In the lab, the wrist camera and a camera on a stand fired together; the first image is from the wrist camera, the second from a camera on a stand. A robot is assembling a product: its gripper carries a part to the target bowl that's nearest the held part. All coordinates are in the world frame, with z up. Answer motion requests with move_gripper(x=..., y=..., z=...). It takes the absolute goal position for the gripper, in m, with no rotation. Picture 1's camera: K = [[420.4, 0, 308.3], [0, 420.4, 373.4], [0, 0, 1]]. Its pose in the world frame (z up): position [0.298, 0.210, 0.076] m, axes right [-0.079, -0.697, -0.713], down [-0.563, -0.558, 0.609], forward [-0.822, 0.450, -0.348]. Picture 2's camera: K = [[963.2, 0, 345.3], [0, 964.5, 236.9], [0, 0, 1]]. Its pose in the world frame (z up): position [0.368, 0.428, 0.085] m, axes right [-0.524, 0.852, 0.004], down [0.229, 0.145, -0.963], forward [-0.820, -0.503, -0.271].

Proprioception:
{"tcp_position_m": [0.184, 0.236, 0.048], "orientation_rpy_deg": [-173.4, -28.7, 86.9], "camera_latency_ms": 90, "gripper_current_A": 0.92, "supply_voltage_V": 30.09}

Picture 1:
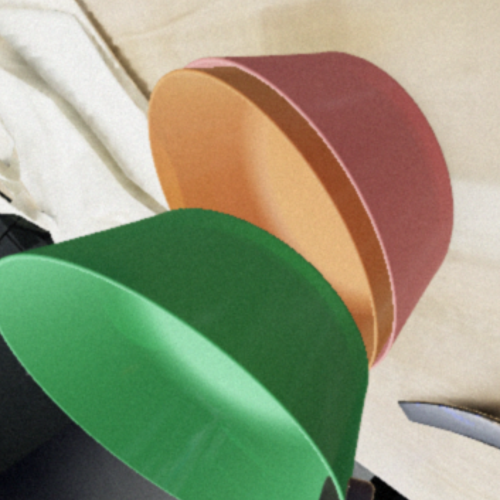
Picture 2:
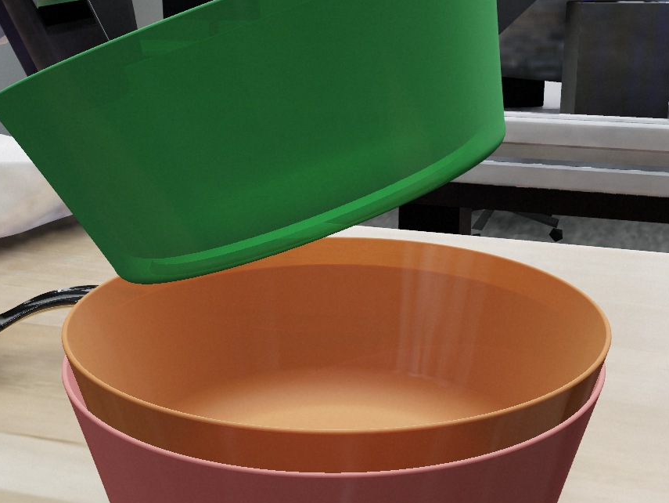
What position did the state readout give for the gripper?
[0.184, 0.236, 0.048]
